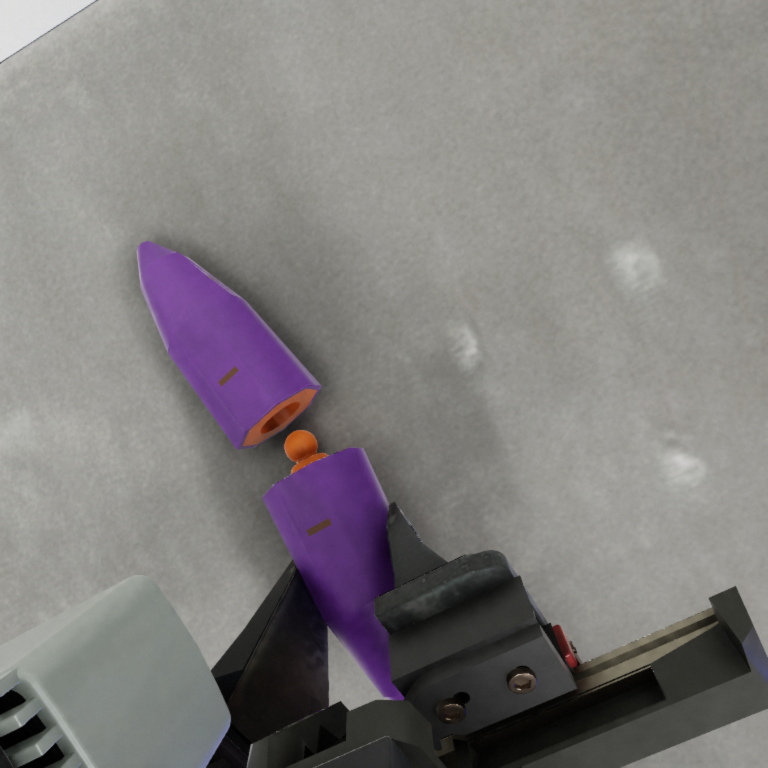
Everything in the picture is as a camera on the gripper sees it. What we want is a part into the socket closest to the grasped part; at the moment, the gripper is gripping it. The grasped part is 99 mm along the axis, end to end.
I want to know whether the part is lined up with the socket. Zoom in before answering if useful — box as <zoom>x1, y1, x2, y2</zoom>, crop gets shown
<zoom>220, 290, 440, 510</zoom>
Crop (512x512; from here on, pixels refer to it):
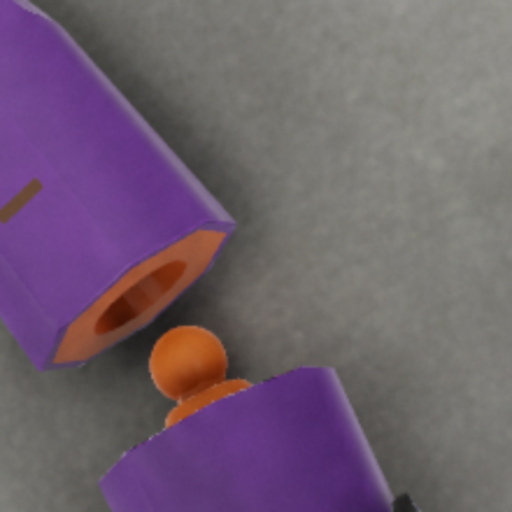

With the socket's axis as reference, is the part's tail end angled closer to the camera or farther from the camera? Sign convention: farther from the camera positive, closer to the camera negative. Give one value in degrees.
-2

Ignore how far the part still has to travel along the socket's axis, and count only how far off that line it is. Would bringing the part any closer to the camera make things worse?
Yes

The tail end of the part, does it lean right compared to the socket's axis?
No

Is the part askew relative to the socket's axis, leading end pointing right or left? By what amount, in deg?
13° right

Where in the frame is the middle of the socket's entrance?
[140, 296]

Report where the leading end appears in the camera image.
[172, 330]

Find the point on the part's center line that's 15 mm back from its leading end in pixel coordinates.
[217, 423]

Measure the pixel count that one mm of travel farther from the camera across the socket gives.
1.5

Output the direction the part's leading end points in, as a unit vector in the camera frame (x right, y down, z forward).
[-0.46, -0.86, 0.22]

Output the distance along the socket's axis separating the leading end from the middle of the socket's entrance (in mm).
9

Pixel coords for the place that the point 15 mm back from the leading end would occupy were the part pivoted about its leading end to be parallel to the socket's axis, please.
[237, 410]

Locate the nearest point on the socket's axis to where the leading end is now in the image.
[175, 340]

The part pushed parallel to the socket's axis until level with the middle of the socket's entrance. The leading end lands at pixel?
[136, 285]
